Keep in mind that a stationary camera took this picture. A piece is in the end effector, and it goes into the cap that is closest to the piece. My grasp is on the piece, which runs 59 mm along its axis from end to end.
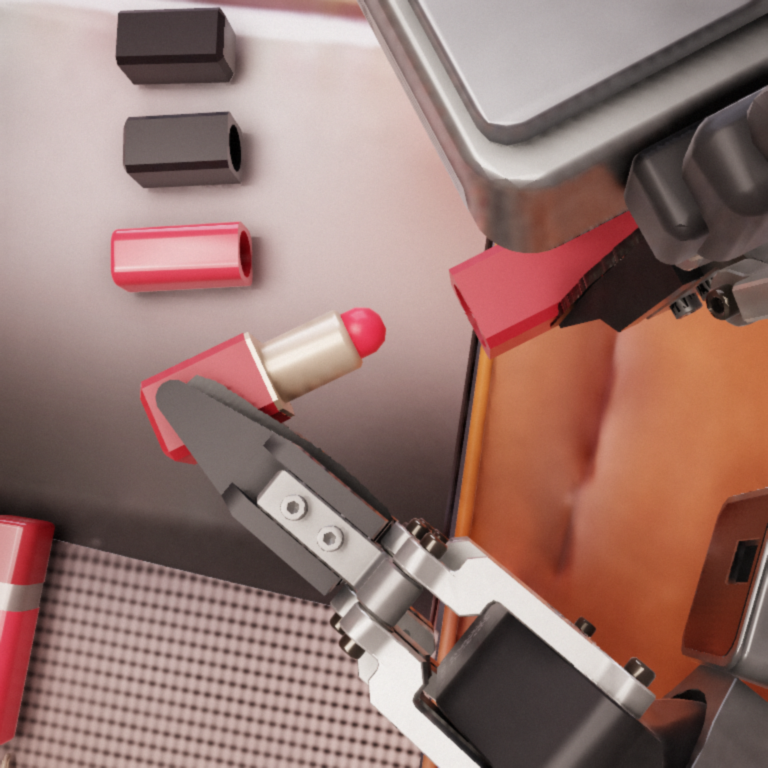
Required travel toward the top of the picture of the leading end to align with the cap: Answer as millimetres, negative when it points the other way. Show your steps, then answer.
Leading end at [382, 321], cap at [469, 315]
Gap along the axis ≈ 18.8 mm
Pushed straight in, it lands at [452, 286]
Its miss has a component of 34.5 px toward the top of the picture
Scale that way ≈ 4.23 px/mm
Offset = 34.5 / 4.23 = 8.2 mm
Answer: -8.2

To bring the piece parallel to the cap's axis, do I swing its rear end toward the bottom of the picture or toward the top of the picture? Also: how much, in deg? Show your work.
Leading end at [382, 321]
50 mm back along its center line: [195, 411]
If it were straight, that would be at [198, 414]
The difference has a component of 4.4 px toward the top of the picture
At about 4.14 px/mm, that's 4.4 / 4.14 = 1.1 mm
Its rear end leans asin(1.1 / 50) = 1° that way, so its leading end points toward the bottom of the picture
Answer: down, 1 degree

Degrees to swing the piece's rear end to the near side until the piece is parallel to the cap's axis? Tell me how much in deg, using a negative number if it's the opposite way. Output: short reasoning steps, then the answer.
If it were straight, the piece would be seen about 91° from end-on
It's seen about 89° from end-on
Its rear end leans 91 - 89 = 2° to the near side, so its leading end points to the far side
Answer: -2

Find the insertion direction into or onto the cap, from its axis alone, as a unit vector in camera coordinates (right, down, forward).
[0.89, -0.45, -0.04]

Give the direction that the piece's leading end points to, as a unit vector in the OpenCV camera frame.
[0.90, -0.43, -0.01]

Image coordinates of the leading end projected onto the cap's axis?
[397, 352]

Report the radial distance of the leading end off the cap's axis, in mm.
10.5 mm
